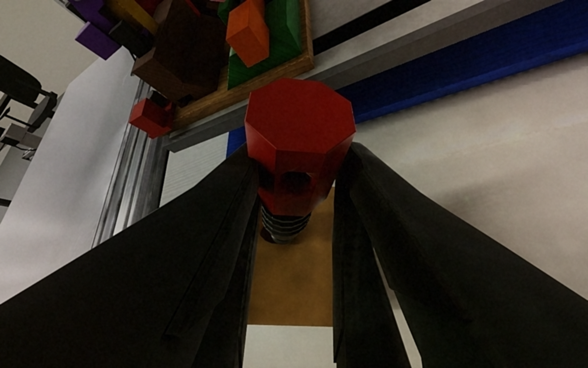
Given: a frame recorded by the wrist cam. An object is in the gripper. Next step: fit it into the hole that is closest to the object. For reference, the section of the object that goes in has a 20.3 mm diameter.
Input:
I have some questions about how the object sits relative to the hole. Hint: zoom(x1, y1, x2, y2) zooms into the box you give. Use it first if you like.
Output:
zoom(210, 140, 370, 300)
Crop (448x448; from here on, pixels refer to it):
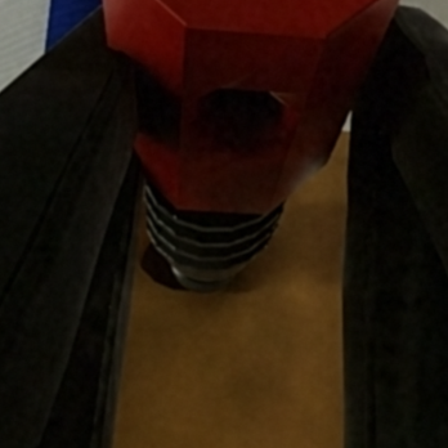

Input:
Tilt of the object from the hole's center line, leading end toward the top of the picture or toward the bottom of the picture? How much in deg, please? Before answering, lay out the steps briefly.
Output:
Leading end at (203, 262)
50 mm back along its center line: (227, 107)
If it were straight, that would be at (221, 164)
The difference has a component of 59.2 px toward the top of the picture
At about 8.12 px/mm, that's 59.2 / 8.12 = 7.3 mm
Its rear end leans asin(7.3 / 50) = 8° that way, so its leading end points toward the bottom of the picture
Final answer: down, 8°

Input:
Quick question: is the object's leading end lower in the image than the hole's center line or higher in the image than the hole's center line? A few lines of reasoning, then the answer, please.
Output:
Leading end at (203, 262), hole at (187, 233)
Gap along the axis ≈ 1.4 mm
Pushed straight in, it lands at (203, 264)
Its miss has a component of 30.2 px toward the bottom of the picture
Scale that way ≈ 5.34 px/mm
Offset = 30.2 / 5.34 = 5.7 mm
Final answer: lower

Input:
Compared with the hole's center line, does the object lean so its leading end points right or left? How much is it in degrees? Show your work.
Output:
Leading end at (203, 262)
50 mm back along its center line: (227, 107)
If it were straight, that would be at (221, 164)
The difference has a component of 6.2 px right
At about 8.84 px/mm, that's 6.2 / 8.84 = 0.7 mm
Its rear end leans asin(0.7 / 50) = 1° that way, so its leading end points left
Final answer: left, 1°
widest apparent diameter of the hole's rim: 113 px
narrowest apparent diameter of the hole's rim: 109 px
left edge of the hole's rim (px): (130, 232)
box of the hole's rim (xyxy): [131, 180, 243, 290]
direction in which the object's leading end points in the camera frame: [-0.10, 0.54, 0.83]
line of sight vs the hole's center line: 15°
